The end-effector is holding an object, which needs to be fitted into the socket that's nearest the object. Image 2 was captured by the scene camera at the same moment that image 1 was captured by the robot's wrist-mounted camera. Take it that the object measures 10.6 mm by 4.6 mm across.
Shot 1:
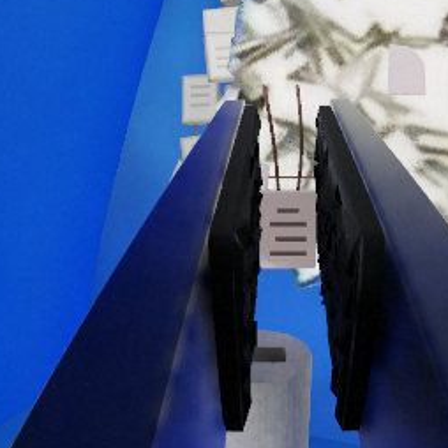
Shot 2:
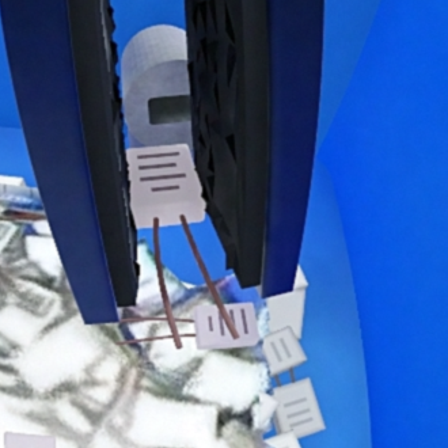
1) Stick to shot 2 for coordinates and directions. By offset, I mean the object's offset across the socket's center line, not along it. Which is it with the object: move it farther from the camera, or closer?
Move it farther from the camera, 3.8 mm.
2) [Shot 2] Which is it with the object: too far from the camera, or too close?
Too close to the camera, 3.8 mm.
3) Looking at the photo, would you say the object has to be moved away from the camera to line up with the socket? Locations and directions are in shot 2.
Yes
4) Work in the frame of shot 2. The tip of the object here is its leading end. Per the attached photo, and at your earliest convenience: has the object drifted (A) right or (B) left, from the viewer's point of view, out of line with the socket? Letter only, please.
B
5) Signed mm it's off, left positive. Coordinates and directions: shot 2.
6.1 mm
